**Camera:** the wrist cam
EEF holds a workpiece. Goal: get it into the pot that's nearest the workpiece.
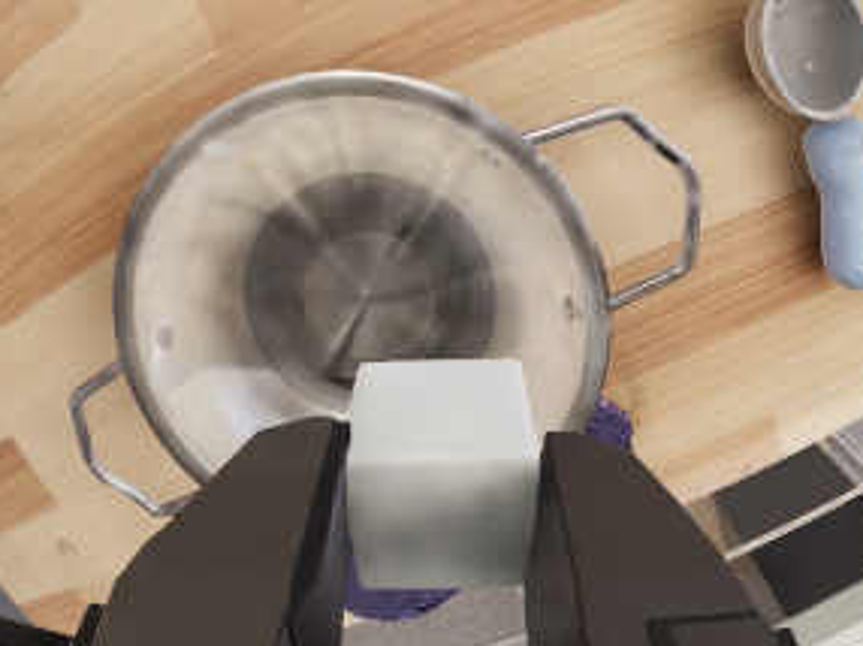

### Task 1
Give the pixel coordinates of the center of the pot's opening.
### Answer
(346, 341)
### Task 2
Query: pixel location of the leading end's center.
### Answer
(441, 423)
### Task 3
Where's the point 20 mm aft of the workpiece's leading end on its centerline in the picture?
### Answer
(441, 511)
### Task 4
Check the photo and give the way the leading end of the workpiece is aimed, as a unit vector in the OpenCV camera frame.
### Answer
[-0.04, -0.47, 0.88]
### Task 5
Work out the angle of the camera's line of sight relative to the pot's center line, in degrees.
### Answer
23°
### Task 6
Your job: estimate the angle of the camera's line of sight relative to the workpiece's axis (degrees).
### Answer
36°
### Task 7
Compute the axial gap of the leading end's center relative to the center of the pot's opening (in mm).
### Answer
19.9 mm
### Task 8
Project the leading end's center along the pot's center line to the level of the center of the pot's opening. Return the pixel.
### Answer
(443, 374)
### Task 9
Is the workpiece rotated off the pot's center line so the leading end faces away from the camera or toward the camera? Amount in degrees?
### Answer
Toward, 7°
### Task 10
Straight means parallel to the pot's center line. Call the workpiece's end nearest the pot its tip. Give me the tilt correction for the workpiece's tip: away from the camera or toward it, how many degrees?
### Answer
Away from the camera, 7°
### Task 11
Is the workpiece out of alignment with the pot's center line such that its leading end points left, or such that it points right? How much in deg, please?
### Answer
Left, 3°
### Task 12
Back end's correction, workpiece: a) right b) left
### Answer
b
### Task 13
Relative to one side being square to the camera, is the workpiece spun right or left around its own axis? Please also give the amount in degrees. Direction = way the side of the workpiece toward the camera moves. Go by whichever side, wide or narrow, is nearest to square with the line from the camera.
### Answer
Left, 2°
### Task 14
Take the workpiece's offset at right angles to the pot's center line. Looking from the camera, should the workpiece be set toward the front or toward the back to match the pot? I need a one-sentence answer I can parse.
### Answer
It should be set toward the front.
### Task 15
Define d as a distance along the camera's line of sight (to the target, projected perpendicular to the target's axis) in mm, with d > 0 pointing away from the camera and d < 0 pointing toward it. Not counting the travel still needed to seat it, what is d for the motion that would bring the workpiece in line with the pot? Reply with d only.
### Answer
-1.8
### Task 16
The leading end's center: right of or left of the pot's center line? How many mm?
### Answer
Right, 18.9 mm
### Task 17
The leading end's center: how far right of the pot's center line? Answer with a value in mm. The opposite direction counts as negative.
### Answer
18.9
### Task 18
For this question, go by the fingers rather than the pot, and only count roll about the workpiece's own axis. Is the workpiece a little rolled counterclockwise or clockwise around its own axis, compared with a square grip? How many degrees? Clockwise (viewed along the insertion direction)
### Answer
Counterclockwise, 6°
